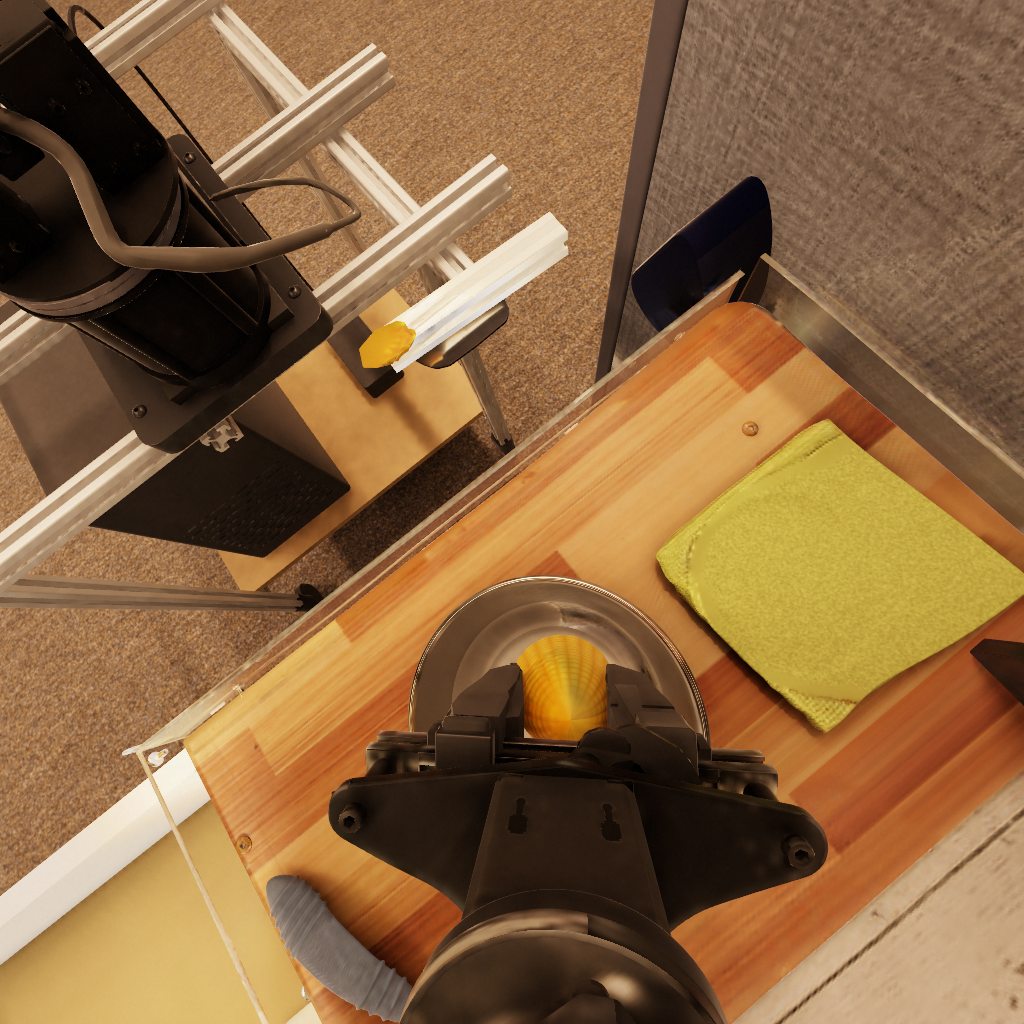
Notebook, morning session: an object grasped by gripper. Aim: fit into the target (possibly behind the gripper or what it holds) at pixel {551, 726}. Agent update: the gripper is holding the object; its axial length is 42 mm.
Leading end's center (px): (562, 689)
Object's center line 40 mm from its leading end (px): (569, 718)
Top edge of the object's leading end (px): (561, 634)
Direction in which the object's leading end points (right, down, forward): [0.06, 0.16, 0.99]
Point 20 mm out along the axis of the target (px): (548, 739)
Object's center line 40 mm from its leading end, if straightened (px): (558, 710)
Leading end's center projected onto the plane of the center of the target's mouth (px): (563, 687)
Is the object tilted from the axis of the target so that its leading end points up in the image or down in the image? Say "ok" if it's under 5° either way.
ok
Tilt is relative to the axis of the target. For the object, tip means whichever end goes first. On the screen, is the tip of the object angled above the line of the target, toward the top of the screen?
Yes
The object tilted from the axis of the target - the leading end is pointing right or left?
Left
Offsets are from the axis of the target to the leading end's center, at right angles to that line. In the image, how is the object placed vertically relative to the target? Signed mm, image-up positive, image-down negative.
+14.5 mm
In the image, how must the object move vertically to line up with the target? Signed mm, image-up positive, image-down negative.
-14.5 mm
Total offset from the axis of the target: 15.3 mm
